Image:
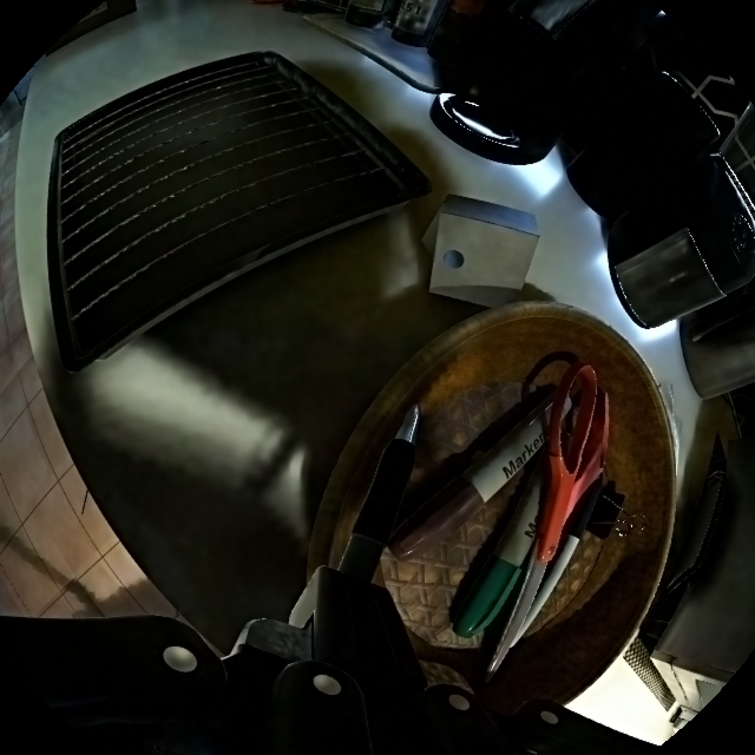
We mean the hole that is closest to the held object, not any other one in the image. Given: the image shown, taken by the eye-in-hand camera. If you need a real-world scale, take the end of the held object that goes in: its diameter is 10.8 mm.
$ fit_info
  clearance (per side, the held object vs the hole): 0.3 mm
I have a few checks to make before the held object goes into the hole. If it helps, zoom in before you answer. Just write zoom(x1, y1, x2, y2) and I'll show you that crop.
zoom(190, 180, 570, 560)
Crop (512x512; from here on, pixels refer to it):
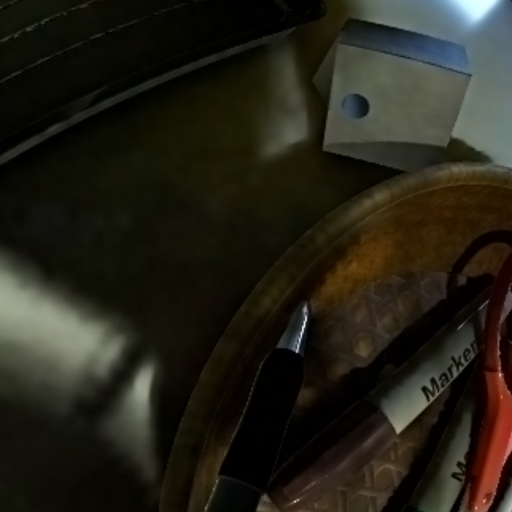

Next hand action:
Move the held object 2.8 mm left and 5.4 mm towards the camera. Then guide it straight in.
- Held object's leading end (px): (306, 303)
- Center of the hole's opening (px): (355, 106)
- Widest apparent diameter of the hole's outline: 29 px
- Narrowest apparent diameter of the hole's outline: 24 px
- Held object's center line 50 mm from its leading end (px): (237, 492)
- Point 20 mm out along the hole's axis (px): (348, 131)
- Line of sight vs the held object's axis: 56°
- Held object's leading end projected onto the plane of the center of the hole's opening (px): (359, 119)
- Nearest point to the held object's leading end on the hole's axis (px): (299, 288)
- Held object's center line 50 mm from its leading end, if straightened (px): (241, 494)
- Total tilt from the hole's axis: 1°
